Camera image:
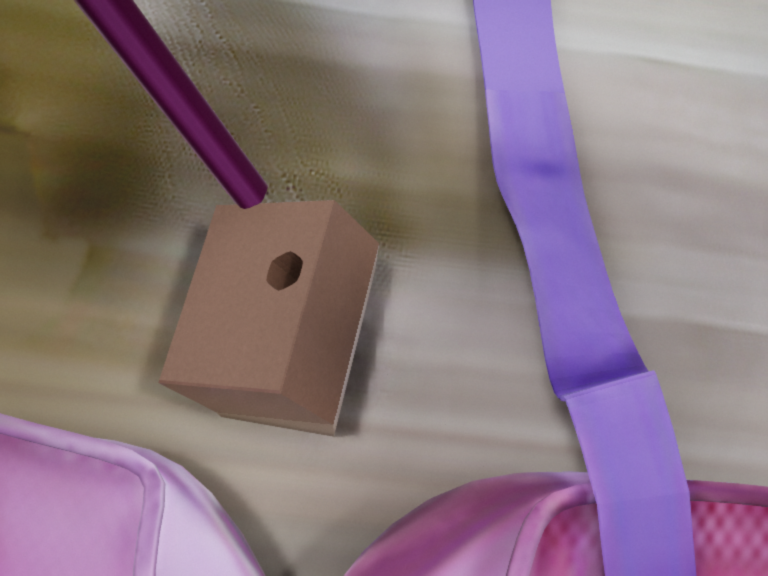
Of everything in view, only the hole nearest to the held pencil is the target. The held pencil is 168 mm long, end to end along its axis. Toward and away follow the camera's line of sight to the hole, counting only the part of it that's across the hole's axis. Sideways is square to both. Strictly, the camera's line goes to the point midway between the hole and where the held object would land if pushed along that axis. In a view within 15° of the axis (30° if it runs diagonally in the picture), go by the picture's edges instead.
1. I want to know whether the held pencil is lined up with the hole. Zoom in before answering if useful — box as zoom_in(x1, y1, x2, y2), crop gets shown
zoom_in(150, 160, 410, 420)
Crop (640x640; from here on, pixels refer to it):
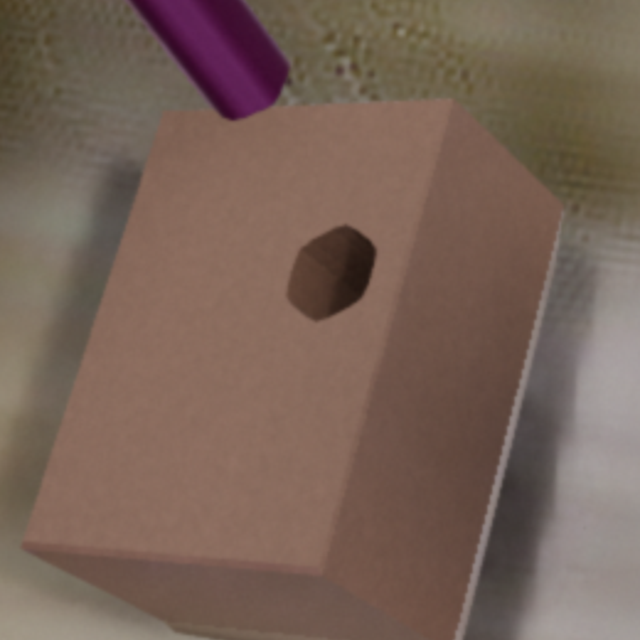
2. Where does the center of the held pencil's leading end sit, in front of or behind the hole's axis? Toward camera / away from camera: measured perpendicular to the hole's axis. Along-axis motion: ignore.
In front
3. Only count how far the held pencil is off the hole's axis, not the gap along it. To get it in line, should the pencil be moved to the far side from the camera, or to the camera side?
To the far side from the camera, 2.0 mm.
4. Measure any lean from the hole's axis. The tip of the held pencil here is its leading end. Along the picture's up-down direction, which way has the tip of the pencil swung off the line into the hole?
Downward
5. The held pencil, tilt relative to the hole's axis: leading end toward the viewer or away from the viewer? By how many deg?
2 degrees away
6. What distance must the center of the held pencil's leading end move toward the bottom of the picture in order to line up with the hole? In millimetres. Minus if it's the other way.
8.6
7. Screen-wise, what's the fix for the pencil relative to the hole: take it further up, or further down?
Take it further down on the screen.
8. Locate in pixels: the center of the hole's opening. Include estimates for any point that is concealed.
[331, 272]
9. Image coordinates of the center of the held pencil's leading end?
[250, 85]
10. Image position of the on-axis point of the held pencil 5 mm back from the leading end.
[223, 50]
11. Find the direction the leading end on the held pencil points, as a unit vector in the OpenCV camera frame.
[0.34, 0.52, 0.78]
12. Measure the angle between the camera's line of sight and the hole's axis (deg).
44
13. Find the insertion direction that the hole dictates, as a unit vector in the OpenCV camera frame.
[0.46, 0.42, 0.78]
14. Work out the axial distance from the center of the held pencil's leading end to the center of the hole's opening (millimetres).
24.8
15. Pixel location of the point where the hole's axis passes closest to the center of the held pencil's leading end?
[175, 150]
